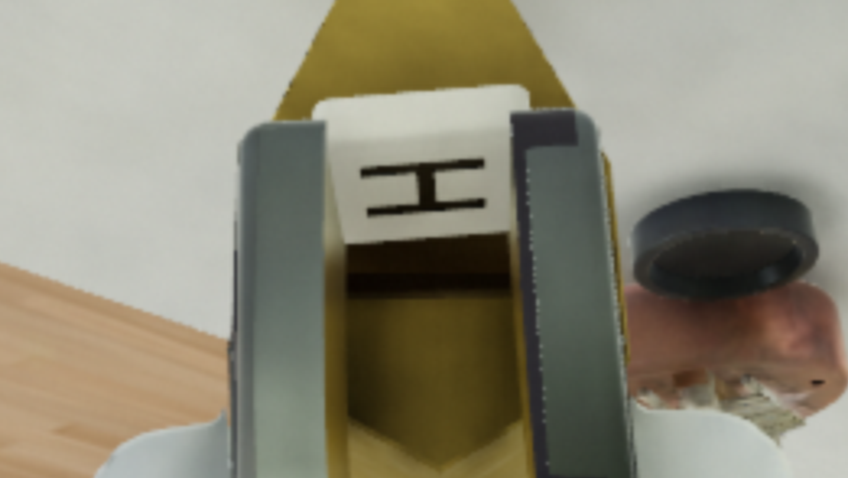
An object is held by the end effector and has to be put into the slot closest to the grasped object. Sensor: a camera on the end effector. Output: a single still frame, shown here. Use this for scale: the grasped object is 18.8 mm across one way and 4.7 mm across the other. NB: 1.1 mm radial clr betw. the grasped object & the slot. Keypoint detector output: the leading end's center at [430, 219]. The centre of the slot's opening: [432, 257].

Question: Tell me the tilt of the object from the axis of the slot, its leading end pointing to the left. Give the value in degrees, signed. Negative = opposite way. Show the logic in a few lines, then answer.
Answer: Leading end at [430, 219]
10 mm back along its center line: [425, 165]
If it were straight, that would be at [435, 170]
The difference has a component of 9.7 px to the left
At about 11.06 px/mm, that's 9.7 / 11.06 = 0.9 mm
Its rear end leans asin(0.9 / 10) = 5° that way, so its leading end points to the right
=> -5
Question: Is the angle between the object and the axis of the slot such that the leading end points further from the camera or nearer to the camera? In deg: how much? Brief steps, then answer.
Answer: Leading end at [430, 219]
10 mm back along its center line: [425, 165]
If it were straight, that would be at [435, 170]
The difference has a component of 4.4 px further from the camera
At about 9.72 px/mm, that's 4.4 / 9.72 = 0.5 mm
Its rear end leans asin(0.5 / 10) = 3° that way, so its leading end points nearer to the camera
=> nearer, 3°
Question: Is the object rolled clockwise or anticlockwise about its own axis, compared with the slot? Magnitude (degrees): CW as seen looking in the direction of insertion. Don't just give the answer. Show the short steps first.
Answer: Across its leading end, its midline runs from [333, 227] to [527, 212]
Matched to the slot, that would run from [333, 224] to [528, 214]
So it's rolled about 2° anticlockwise
=> anticlockwise, 2°
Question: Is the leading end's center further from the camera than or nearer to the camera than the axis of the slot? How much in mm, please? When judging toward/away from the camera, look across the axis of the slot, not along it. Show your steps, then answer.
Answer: Leading end at [430, 219], slot at [432, 257]
Gap along the axis ≈ 1.4 mm
Pushed straight in, it lands at [429, 226]
Its miss has a component of 31.3 px further from the camera
Scale that way ≈ 9.33 px/mm
Offset = 31.3 / 9.33 = 3.4 mm
=> further, 3.4 mm
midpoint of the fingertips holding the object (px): [425, 156]
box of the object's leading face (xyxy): [332, 190, 530, 249]
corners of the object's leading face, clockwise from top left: [332, 206], [525, 190], [530, 233], [334, 249]
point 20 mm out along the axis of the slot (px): [442, 157]
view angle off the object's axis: 30°
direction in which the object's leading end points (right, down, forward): [0.06, 0.50, 0.86]
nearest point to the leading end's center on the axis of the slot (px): [433, 251]
